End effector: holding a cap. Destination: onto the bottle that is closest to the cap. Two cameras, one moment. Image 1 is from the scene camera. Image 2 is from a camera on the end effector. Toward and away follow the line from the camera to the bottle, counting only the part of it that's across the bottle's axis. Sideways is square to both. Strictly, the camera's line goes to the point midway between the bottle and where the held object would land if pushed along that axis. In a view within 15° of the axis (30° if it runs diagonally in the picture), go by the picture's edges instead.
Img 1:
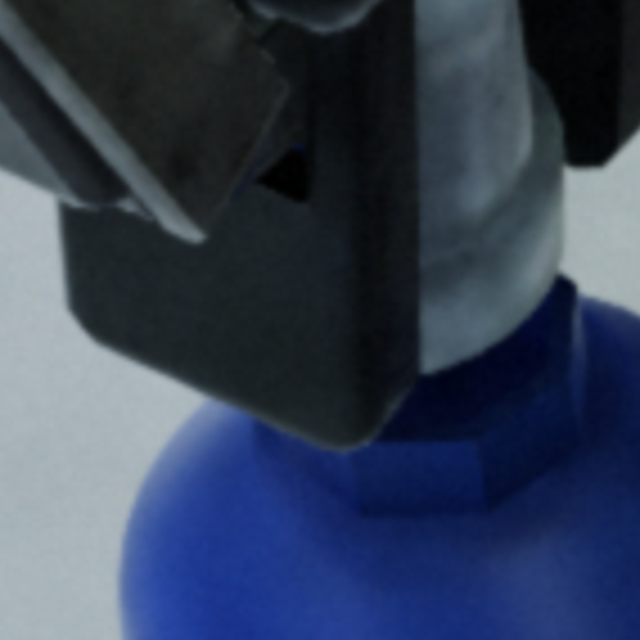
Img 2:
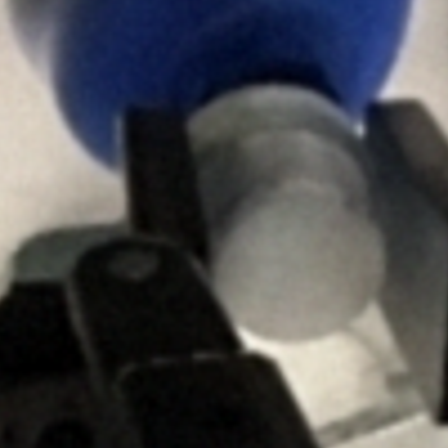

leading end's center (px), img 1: [362, 243]
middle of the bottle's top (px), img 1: [423, 330]
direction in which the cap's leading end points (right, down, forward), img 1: [-0.02, 0.69, 0.73]
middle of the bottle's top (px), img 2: [267, 125]
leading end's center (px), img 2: [265, 176]
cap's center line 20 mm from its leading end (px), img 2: [294, 254]
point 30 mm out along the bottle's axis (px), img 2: [326, 261]
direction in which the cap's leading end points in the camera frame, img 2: [-0.08, -0.40, 0.91]
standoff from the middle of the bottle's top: 4.7 mm
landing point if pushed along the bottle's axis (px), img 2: [257, 157]
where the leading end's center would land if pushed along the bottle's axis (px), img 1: [372, 298]
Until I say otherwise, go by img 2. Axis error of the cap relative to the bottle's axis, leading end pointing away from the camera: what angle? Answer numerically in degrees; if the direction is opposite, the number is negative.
6
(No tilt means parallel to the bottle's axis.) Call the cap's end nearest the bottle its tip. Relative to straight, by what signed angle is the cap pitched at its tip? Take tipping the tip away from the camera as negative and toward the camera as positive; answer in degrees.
-6°
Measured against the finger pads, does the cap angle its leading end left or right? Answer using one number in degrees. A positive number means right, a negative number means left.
-1
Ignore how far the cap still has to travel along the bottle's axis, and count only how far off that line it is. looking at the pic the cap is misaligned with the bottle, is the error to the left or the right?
to the left
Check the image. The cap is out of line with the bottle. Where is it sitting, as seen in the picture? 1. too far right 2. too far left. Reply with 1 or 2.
2
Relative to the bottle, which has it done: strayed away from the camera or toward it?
away
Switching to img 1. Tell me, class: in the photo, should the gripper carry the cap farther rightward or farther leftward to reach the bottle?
It should carry it farther rightward.
